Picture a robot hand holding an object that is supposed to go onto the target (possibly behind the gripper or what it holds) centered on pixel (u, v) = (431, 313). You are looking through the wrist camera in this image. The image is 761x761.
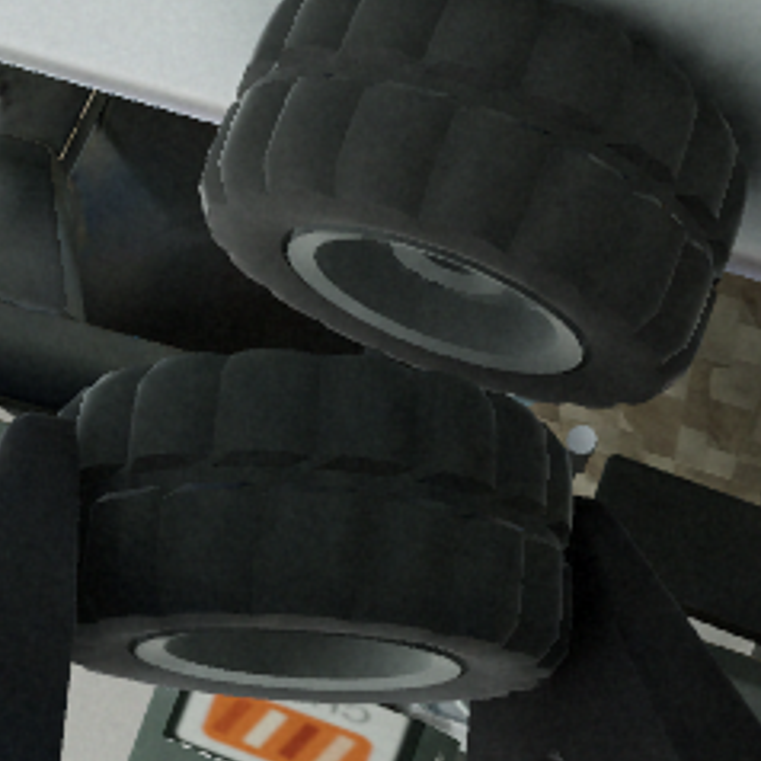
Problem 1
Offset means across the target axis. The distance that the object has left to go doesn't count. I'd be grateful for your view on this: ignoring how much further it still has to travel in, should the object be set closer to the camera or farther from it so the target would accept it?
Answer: closer
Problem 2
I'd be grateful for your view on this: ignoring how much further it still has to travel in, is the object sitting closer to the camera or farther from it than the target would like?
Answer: farther
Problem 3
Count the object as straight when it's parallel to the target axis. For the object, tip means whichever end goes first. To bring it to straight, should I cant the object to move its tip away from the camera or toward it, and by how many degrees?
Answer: Tip toward the camera, 8°
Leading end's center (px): [315, 434]
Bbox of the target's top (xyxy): [198, 188, 672, 416]
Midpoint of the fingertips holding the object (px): [298, 513]
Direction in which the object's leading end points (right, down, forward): [0.05, -0.95, 0.31]
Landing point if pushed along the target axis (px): [365, 304]
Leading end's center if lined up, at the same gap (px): [380, 447]
